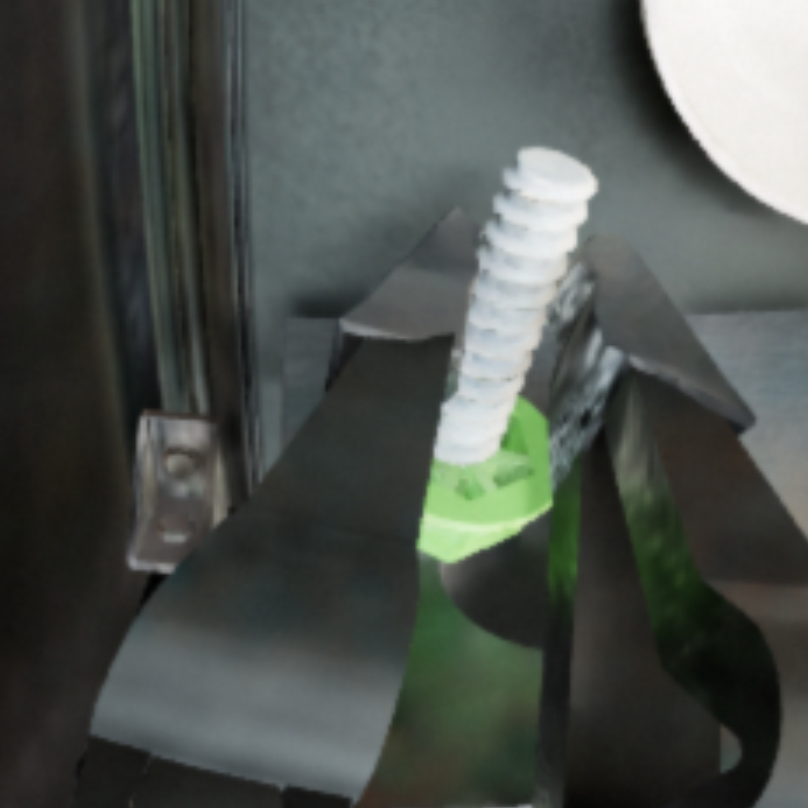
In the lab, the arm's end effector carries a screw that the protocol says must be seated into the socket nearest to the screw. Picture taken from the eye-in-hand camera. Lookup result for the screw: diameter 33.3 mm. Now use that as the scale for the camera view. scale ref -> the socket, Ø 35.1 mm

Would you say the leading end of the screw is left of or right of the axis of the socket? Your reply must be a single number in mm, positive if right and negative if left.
-19

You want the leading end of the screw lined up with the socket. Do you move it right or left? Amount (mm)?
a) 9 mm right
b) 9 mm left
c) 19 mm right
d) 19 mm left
c

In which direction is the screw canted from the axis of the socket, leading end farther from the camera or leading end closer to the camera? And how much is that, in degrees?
farther, 5 deg

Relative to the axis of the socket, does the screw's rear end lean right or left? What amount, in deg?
right, 10 deg

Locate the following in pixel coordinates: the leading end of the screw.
x=437, y=497

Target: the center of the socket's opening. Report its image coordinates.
x=551, y=571

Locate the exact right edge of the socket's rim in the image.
x=660, y=581

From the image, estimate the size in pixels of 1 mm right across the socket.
6.3

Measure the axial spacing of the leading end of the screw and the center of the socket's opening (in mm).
11 mm

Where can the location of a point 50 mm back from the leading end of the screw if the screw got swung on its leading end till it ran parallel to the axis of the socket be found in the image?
x=467, y=201

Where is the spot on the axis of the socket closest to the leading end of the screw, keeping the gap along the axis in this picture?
x=561, y=519

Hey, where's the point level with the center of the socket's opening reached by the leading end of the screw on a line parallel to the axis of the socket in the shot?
x=432, y=550

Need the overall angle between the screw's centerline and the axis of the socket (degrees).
11 deg
